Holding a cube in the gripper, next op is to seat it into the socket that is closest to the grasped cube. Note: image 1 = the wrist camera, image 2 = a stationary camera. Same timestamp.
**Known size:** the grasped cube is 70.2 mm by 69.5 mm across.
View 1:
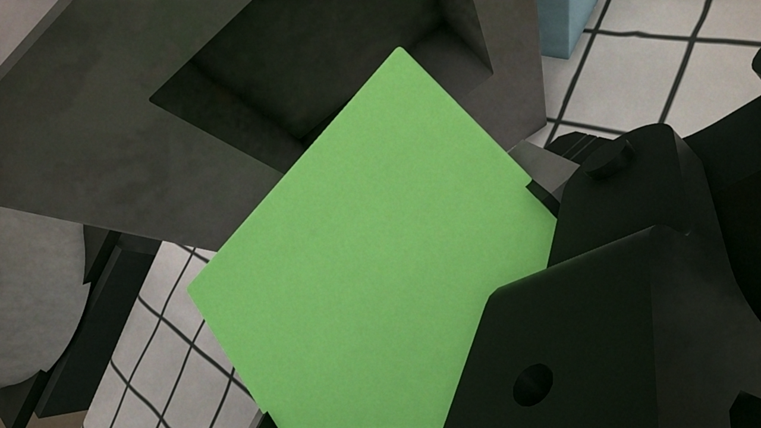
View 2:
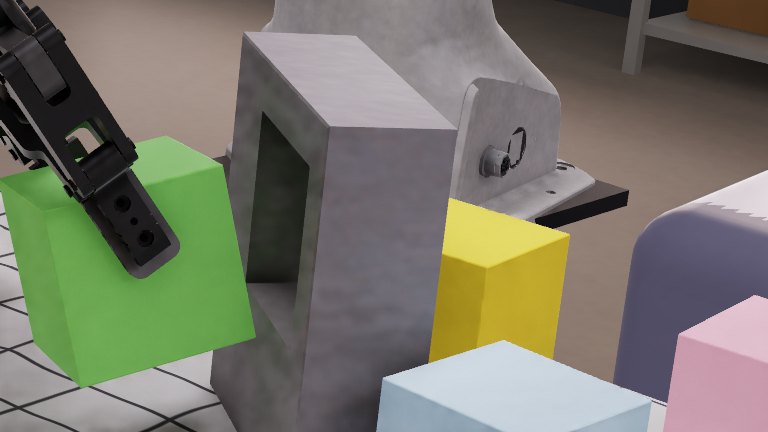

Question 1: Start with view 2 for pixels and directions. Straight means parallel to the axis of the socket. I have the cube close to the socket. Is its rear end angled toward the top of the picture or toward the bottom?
Bottom

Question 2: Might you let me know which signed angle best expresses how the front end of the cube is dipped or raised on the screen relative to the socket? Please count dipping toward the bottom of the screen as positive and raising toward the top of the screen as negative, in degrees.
-15°

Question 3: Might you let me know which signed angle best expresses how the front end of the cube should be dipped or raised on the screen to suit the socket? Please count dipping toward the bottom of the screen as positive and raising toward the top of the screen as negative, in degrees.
+15°

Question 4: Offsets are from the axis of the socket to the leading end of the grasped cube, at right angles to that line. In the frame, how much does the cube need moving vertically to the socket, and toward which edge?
2.7 mm, toward the top edge

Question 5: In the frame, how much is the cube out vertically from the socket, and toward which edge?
2.7 mm, toward the bottom edge

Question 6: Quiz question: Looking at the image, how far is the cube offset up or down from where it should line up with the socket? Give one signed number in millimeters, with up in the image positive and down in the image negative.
-2.7 mm

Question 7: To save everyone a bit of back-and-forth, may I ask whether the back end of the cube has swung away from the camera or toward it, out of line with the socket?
Toward

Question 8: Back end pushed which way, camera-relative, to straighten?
Away from the camera.

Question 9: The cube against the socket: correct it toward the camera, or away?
toward the camera
